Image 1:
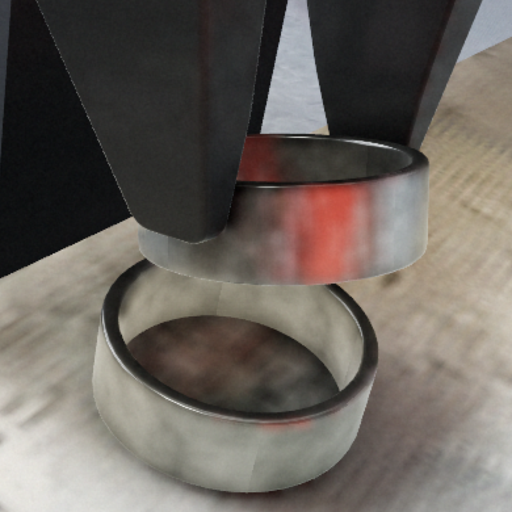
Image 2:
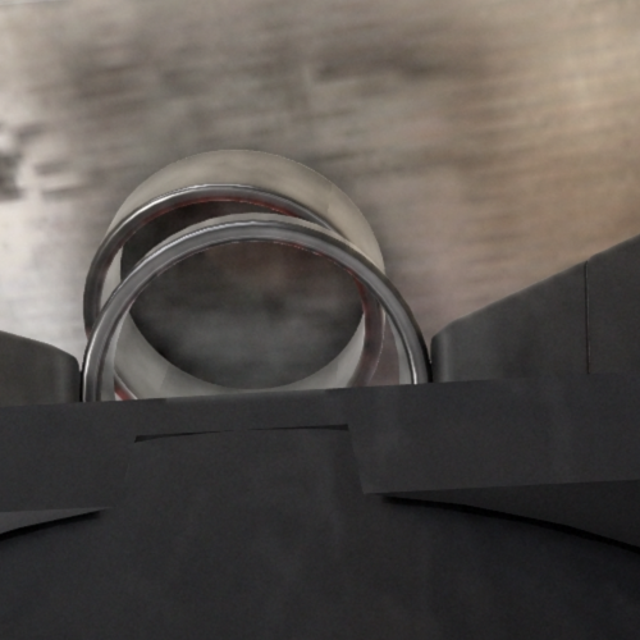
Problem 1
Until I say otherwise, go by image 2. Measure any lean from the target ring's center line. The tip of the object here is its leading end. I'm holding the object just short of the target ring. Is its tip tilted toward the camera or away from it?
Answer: Away from the camera.

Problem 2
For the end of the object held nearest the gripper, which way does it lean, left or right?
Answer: right

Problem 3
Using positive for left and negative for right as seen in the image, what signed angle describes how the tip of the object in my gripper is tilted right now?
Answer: 2°

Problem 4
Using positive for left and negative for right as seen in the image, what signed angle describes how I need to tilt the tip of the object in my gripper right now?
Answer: -2°

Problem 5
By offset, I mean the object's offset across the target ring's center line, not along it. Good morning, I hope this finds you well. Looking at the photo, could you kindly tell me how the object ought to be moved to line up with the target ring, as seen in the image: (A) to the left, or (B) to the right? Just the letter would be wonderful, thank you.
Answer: A
